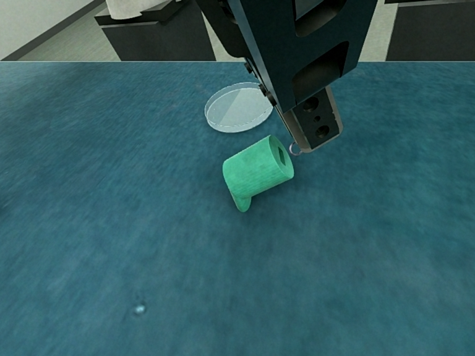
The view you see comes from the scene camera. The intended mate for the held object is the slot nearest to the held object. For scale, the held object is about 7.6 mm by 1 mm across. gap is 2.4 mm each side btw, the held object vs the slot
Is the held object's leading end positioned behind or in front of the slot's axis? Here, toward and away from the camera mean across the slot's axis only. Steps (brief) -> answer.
Leading end at [290, 153], slot at [281, 156]
Gap along the axis ≈ 6.4 mm
Pushed straight in, it lands at [280, 158]
Its miss has a component of 2.5 px toward the viewer
Scale that way ≈ 0.54 px/mm
Offset = 2.5 / 0.54 = 4.6 mm
So: in front

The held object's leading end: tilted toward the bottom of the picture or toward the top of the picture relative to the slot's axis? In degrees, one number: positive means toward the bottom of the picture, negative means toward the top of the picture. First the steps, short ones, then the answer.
Leading end at [290, 153]
10 mm back along its center line: [305, 141]
If it were straight, that would be at [307, 144]
The difference has a component of 3.9 px toward the top of the picture
At about 1.91 px/mm, that's 3.9 / 1.91 = 2.0 mm
Its back end leans asin(2.0 / 10) = 12° that way, so its leading end points toward the bottom of the picture
So: 12
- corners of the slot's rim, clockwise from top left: [277, 145], [282, 151], [286, 166], [280, 161]
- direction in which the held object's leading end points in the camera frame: [-0.72, 0.60, 0.35]
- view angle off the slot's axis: 73°
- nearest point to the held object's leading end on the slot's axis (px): [291, 151]
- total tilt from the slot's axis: 14°
